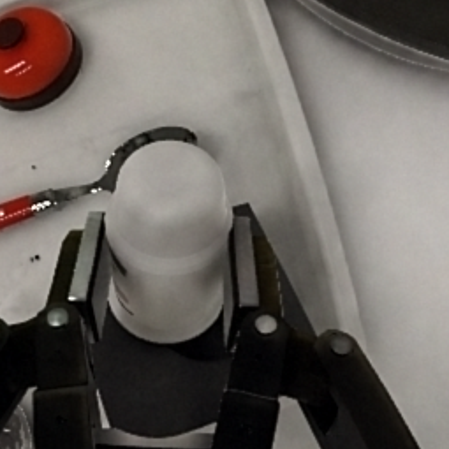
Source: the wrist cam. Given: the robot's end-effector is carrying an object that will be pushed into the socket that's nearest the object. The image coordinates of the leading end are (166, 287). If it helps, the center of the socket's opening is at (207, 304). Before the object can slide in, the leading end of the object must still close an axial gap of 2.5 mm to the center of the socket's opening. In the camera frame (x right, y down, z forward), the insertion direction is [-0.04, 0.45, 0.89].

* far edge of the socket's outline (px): (211, 252)
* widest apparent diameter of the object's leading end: 117 px
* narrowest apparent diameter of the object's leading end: 105 px
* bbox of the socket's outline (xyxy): [147, 252, 265, 360]
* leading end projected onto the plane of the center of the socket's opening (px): (166, 290)

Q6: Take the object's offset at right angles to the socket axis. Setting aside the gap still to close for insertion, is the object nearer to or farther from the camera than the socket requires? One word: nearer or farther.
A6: farther

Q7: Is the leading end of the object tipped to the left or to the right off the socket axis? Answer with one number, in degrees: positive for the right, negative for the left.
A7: 0
